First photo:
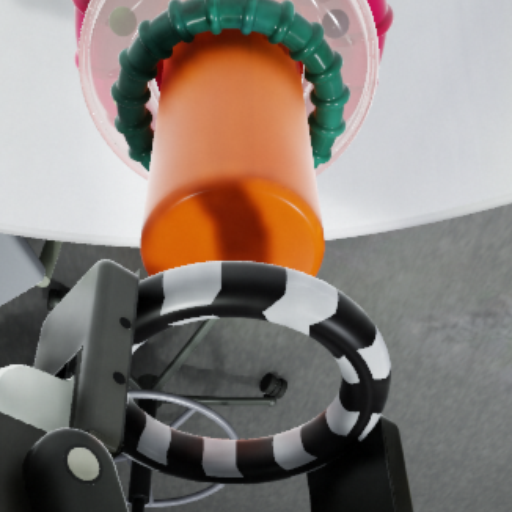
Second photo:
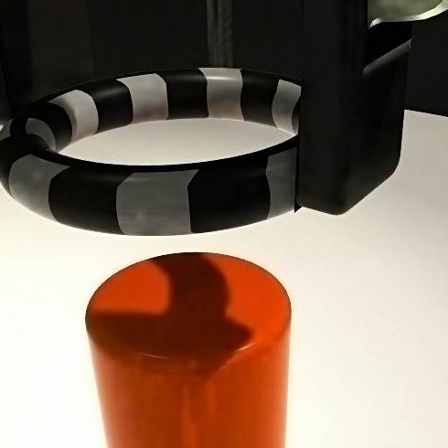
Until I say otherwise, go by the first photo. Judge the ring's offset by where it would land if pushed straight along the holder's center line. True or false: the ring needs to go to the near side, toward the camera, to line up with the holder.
True
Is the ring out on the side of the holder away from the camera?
Yes
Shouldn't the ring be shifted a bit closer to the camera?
Yes
